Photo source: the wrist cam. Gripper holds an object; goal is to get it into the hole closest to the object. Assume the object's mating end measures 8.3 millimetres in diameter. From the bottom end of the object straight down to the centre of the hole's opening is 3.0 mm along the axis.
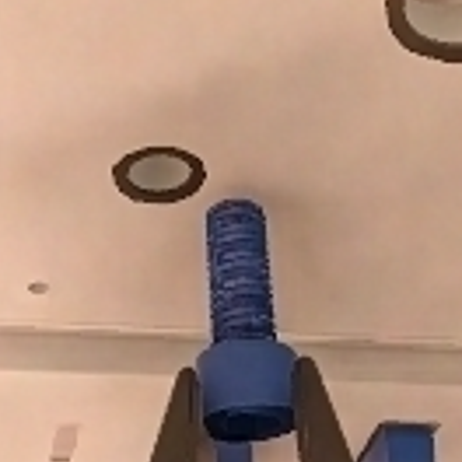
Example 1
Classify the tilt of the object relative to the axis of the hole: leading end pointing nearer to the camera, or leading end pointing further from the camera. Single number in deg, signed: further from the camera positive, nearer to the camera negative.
-6

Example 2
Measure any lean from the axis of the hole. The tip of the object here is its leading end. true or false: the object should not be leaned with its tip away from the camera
false

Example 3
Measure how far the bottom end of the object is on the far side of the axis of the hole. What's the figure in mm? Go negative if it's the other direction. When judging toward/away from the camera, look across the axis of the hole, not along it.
5.9

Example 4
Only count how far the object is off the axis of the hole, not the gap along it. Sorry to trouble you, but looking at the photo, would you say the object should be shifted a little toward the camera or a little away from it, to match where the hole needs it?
toward

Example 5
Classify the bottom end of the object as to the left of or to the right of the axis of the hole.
right

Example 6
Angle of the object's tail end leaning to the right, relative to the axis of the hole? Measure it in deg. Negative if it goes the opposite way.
-1
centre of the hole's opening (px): (159, 175)
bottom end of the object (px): (235, 214)
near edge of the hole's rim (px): (157, 155)
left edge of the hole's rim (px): (127, 178)
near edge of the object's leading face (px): (234, 198)
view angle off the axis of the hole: 52 deg
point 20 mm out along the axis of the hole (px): (164, 307)
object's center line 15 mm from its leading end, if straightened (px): (245, 311)
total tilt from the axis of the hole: 6 deg
